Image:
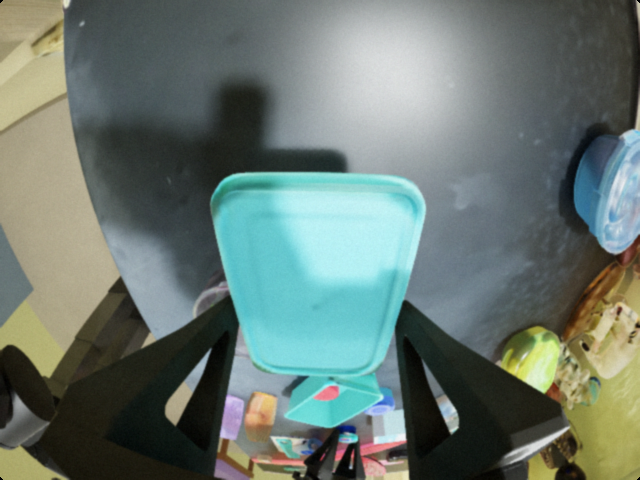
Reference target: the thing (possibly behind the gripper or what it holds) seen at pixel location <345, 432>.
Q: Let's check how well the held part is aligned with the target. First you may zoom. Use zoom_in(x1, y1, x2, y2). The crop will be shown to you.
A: zoom_in(290, 380, 390, 480)
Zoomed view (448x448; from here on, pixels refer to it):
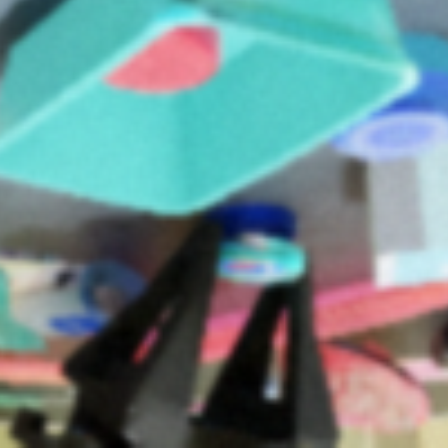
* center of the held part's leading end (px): x=254, y=253
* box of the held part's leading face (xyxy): [204, 235, 305, 269]
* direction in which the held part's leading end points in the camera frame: [0.18, -0.47, 0.86]
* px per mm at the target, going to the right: 2.8
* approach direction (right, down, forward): [0.03, -0.51, 0.86]
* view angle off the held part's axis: 69°
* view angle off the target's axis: 71°
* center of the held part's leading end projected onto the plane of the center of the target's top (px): x=254, y=235
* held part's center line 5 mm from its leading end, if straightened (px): x=255, y=265
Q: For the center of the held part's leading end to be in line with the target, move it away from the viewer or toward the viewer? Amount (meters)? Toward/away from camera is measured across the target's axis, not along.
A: Hard to tell from this view: somewhere between 0.0060 m toward and 0.0160 m away. A closer look or another angle would help.
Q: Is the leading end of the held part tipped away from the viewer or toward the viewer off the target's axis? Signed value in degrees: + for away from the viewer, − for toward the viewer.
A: 3
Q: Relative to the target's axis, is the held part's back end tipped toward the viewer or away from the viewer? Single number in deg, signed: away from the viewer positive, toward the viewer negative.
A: -3
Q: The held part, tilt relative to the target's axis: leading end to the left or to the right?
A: right
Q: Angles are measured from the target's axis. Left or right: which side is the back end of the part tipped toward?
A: Left
